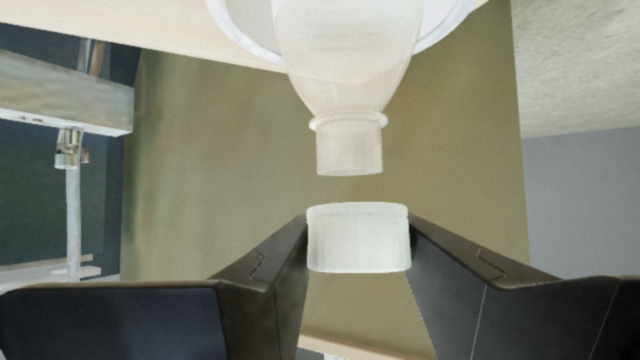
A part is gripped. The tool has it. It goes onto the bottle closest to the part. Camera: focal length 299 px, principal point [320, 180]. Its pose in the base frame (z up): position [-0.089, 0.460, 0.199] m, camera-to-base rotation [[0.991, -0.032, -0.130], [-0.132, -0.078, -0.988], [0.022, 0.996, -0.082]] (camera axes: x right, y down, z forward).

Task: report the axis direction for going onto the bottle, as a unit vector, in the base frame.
[0.00, 0.00, -1.00]
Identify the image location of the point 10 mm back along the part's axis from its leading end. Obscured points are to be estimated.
[357, 239]
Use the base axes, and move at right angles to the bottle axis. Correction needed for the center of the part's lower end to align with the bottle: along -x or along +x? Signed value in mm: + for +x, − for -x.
-2.1
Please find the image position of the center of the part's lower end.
[355, 208]
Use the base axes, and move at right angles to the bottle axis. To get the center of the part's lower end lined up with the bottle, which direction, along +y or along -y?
-y
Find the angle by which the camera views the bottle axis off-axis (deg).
84
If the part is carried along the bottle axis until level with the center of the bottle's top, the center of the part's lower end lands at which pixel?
[354, 168]
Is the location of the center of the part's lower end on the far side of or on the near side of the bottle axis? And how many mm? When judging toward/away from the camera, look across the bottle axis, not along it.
Unclear from this view: somewhere between 23.0 mm to the near side and 7.0 mm to the near side. A closer look or another angle would help.
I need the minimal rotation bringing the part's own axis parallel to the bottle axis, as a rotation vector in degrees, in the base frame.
[8, -1, 0]
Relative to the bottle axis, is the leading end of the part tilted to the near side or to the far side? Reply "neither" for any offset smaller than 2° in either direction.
far side
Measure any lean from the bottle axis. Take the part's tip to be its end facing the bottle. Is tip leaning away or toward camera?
away
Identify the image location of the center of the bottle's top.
[349, 172]
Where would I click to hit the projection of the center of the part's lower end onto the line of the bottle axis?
[350, 208]
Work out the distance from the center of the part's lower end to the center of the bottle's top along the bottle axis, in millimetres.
13.4
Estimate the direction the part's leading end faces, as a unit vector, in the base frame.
[-0.01, -0.13, -0.99]
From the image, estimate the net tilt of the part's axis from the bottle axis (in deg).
8
